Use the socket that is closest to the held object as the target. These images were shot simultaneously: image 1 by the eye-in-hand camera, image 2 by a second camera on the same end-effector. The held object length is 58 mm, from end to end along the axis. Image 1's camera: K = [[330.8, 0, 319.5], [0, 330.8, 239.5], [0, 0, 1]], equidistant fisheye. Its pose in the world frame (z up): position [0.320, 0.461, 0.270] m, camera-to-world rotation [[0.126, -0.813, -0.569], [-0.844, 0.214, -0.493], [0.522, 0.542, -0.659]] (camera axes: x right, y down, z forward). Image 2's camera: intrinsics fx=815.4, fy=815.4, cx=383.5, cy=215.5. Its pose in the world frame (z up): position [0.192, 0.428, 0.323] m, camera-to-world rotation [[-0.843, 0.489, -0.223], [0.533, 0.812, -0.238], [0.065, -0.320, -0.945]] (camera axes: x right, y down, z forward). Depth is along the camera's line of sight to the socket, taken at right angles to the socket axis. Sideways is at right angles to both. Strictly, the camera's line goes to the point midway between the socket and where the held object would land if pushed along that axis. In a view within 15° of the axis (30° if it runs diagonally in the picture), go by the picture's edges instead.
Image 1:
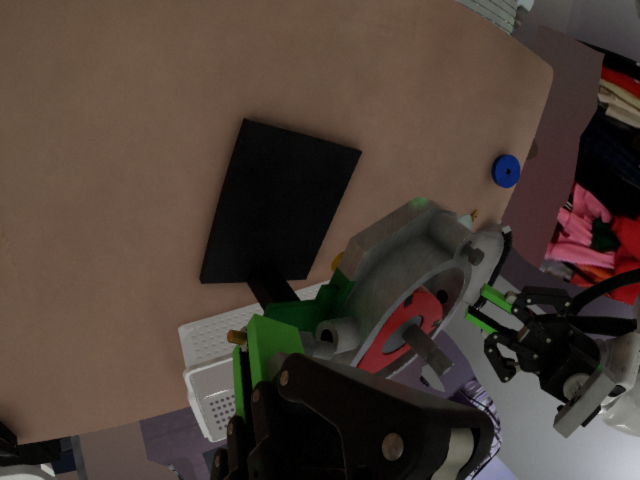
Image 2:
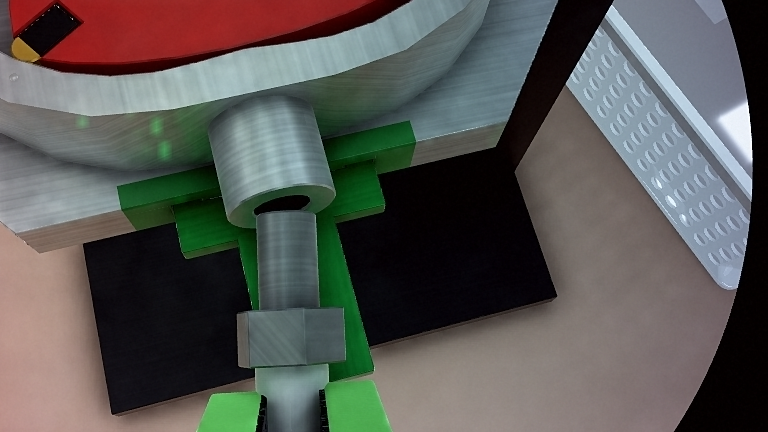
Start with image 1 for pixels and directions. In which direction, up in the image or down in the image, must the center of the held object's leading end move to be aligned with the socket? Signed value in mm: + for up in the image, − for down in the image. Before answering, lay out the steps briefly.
Leading end at (328, 351), socket at (326, 338)
Gap along the axis ≈ 4.3 mm
Pushed straight in, it lands at (335, 349)
Its miss has a component of 13.0 px down in the image
Scale that way ≈ 1.79 px/mm
Offset = 13.0 / 1.79 = 7.3 mm
So: +7.3
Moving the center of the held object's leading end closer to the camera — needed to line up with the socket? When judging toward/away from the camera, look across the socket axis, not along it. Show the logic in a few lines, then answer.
Image 1: leading end at (328, 351), socket at (326, 338)
Image 2: leading end at (286, 214), socket at (282, 207)
Let g be the gap along the axis, d the offset away from image 1's camera, and s the offset downward in image 1
s ≈ 7.3 mm
In image 1 it looks 0.0 mm out along the axis: 0.78 g + 0.62 d - 0.02 s = 0.0
In image 2 it looks 0.3 mm across the axis (right is positive): 0.79 d + 0.61 s = 0.3
Solving: g = 4.4 mm, d = -5.3 mm
So: no
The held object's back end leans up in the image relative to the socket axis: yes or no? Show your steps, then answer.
Leading end at (328, 351)
50 mm back along its center line: (245, 338)
If it were straight, that would be at (244, 366)
The difference has a component of 27.4 px up in the image
At about 2.18 px/mm, that's 27.4 / 2.18 = 12.6 mm
Its back end leans asin(12.6 / 50) = 15° that way, so its leading end points down in the image
So: yes
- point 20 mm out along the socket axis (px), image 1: (297, 343)
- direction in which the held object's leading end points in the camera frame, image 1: [0.77, 0.30, 0.57]
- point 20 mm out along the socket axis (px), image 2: (308, 313)
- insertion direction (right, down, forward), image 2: [-0.26, -0.93, 0.27]
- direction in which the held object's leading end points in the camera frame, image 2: [-0.05, -0.99, 0.13]
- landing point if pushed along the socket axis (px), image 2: (280, 190)
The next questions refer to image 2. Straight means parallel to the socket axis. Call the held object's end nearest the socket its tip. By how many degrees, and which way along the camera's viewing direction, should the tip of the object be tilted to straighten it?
9° away from the camera
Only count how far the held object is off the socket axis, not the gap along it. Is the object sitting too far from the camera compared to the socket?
No
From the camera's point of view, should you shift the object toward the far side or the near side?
The far side
